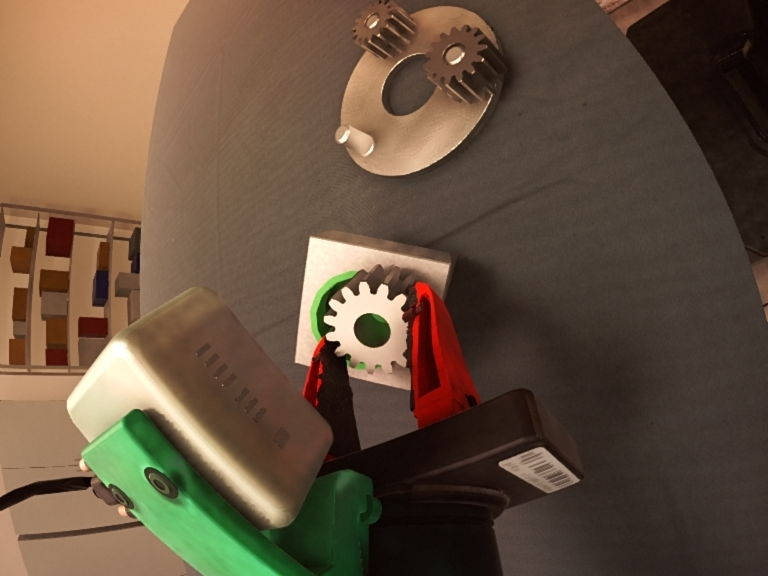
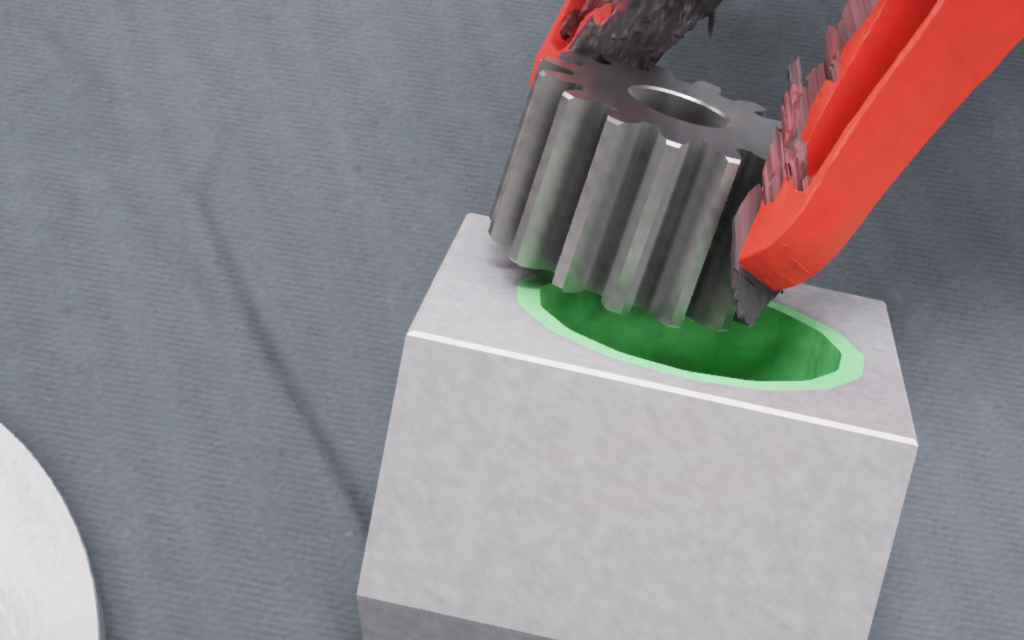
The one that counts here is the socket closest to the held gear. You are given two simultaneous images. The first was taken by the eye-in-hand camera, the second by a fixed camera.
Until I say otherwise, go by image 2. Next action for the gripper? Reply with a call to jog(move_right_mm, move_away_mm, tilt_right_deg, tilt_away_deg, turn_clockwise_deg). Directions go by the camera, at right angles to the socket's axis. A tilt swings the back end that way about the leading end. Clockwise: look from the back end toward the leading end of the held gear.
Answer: jog(11.2, -11.3, -7, 3, 0)
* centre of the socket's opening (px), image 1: (359, 322)
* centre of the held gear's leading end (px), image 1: (385, 307)
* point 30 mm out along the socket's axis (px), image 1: (343, 344)
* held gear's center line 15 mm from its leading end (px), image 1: (377, 320)
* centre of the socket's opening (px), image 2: (690, 324)
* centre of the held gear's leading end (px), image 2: (623, 267)
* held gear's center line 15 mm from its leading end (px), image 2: (656, 174)
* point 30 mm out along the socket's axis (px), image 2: (736, 121)
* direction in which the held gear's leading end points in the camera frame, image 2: [-0.30, 0.89, 0.34]
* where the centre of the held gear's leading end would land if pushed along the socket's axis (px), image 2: (619, 287)
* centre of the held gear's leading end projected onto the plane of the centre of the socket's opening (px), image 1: (386, 306)
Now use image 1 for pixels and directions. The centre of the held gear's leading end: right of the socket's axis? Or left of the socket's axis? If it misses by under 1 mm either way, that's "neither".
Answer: right
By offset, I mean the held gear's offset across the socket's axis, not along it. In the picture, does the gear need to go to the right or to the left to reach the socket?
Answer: It needs to go to the left.
